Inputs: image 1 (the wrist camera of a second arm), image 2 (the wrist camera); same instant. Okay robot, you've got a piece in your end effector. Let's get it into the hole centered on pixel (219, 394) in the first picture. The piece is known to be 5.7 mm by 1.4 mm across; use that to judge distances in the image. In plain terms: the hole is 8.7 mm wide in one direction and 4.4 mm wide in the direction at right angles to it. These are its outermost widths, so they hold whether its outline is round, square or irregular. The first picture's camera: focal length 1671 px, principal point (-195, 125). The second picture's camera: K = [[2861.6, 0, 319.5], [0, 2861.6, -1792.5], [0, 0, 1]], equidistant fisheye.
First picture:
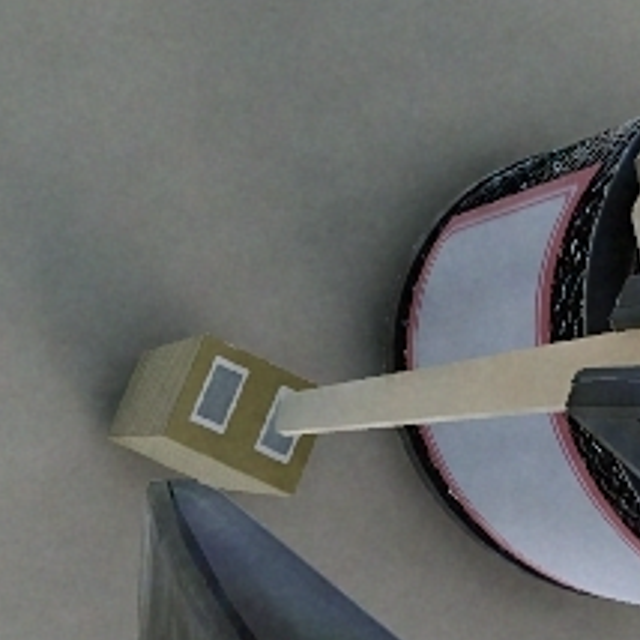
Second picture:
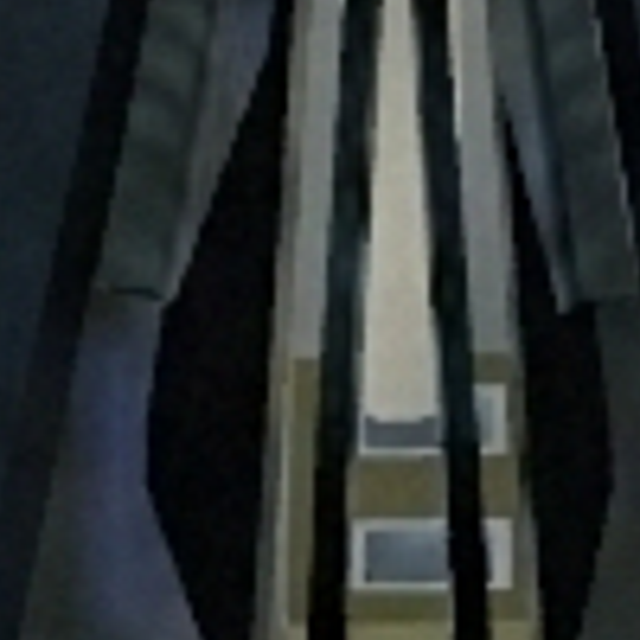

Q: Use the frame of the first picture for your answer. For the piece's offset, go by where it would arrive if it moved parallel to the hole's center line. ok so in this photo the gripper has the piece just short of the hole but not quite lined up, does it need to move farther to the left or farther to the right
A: farther to the left
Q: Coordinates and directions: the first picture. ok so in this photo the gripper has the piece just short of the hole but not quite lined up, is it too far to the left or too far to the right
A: too far to the right
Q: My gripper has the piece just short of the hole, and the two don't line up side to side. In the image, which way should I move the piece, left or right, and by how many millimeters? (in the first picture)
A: Left, 5.0 mm
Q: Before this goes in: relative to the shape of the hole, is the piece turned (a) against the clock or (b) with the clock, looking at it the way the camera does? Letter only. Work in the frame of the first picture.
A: a
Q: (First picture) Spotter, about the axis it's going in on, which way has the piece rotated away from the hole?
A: Counterclockwise
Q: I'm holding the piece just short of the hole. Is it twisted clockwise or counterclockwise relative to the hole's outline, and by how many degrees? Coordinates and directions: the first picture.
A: Counterclockwise, 8 degrees.
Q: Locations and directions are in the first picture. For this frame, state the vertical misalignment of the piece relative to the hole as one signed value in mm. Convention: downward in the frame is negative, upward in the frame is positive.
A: -3.4 mm
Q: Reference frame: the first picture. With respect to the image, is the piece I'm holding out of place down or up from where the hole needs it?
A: down
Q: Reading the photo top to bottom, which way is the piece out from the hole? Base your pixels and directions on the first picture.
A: Toward the bottom
